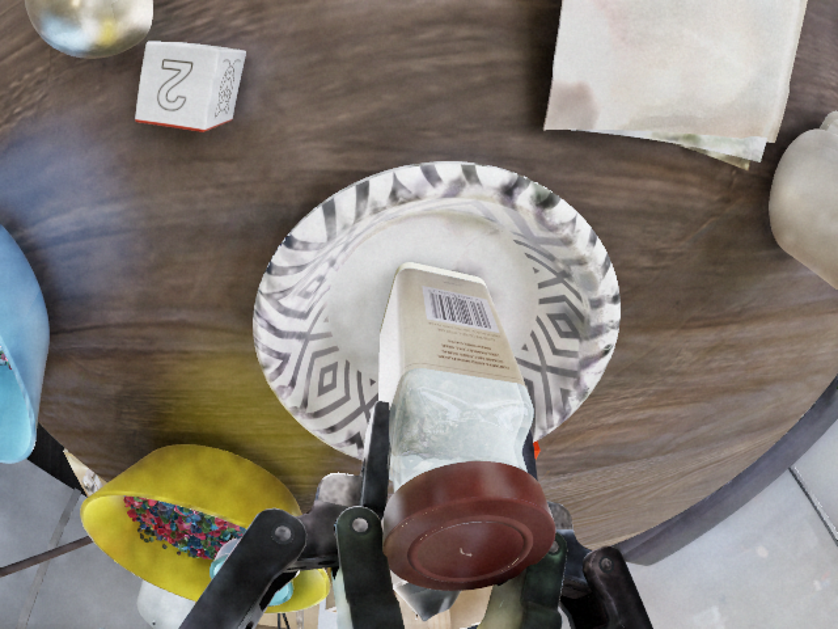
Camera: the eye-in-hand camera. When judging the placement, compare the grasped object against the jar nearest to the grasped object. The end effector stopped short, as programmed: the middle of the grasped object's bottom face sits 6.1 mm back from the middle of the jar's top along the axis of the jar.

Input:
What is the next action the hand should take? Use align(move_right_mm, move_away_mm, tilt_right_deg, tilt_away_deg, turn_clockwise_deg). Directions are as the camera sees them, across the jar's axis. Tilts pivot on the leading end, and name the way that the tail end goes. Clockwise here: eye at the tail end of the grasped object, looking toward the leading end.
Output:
align(0.1, 0.0, 0, 7, 0)
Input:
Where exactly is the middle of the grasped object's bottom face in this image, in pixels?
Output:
(465, 516)
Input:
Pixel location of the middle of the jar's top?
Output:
(462, 497)
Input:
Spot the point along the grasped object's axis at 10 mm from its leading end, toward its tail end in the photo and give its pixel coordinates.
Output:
(469, 545)
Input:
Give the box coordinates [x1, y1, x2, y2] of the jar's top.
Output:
[393, 455, 530, 530]
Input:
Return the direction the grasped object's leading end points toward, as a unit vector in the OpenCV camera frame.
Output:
[-0.04, -0.43, 0.90]
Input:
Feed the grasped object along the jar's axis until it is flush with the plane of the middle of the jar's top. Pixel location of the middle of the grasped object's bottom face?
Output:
(462, 497)
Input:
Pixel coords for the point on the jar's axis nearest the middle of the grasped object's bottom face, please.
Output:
(465, 515)
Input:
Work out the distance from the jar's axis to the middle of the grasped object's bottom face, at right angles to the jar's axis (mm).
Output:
0.1
